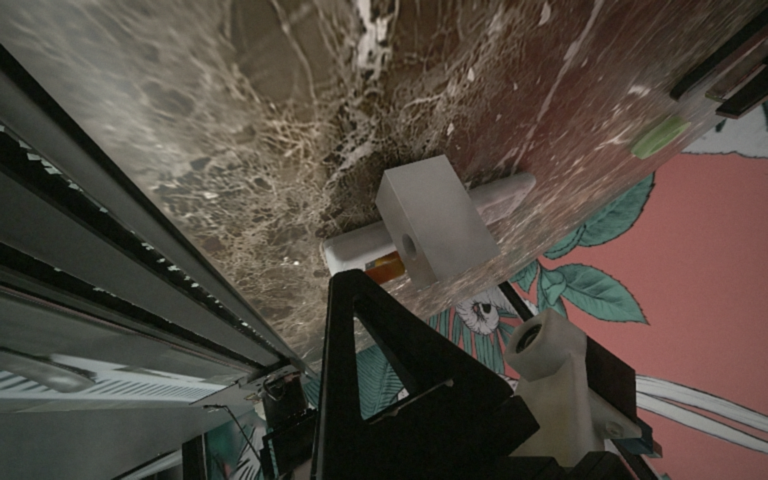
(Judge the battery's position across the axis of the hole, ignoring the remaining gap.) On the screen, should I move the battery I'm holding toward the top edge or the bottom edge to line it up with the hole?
top

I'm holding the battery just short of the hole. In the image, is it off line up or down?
down

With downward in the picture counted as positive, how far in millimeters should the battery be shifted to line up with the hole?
-8.2 mm

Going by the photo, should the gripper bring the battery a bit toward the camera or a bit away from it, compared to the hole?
A bit toward the camera, 17.6 mm.

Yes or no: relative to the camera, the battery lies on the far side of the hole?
Yes

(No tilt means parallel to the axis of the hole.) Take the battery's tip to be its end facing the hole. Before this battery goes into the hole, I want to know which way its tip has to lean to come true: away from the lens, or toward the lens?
Toward the lens

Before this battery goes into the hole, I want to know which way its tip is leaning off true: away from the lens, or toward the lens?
Away from the lens

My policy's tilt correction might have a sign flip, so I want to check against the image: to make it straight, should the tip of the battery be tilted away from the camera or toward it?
The tip should be tilted toward the camera.
